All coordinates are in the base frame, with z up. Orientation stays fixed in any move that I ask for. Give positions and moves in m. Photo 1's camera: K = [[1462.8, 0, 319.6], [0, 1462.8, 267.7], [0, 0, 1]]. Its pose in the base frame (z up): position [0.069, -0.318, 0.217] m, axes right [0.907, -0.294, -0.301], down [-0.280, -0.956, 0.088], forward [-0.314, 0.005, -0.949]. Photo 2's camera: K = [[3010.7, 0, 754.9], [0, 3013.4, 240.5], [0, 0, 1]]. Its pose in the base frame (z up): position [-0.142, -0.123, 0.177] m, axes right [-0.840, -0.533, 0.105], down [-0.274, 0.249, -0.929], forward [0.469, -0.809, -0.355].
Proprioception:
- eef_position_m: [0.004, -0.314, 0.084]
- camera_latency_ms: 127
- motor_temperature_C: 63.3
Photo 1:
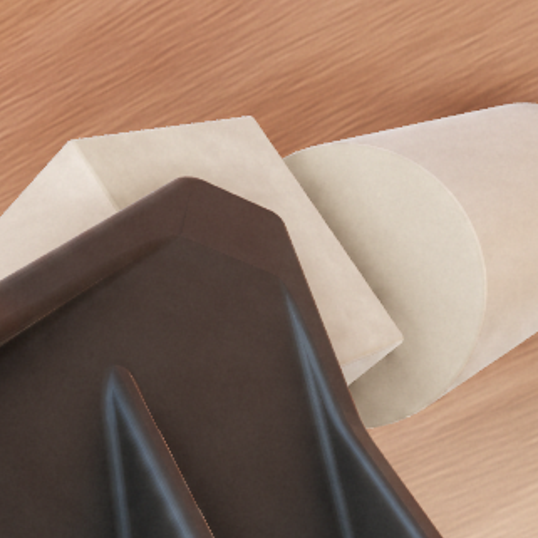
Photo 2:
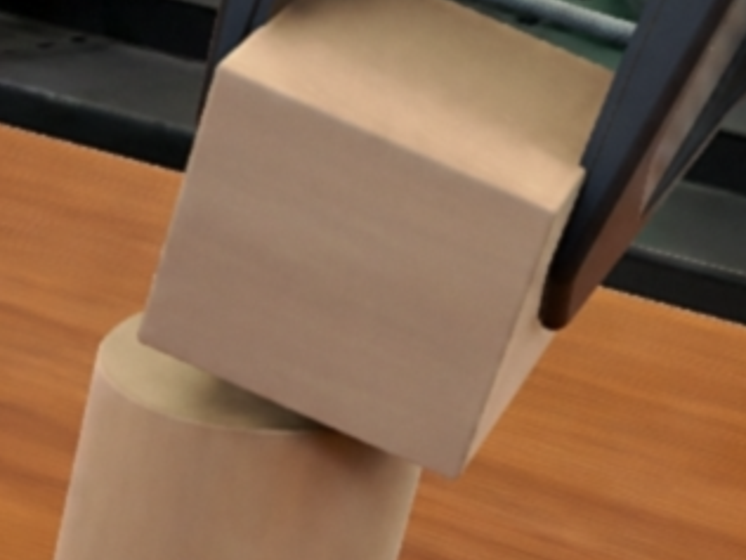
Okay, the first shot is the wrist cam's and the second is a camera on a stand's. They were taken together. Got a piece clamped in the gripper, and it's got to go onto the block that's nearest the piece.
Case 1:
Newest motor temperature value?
63.3 C

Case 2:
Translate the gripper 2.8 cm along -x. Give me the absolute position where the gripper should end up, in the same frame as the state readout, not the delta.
[-0.024, -0.314, 0.084]

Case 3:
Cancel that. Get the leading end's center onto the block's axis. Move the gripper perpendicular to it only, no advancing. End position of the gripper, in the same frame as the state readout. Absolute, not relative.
[0.014, -0.316, 0.084]
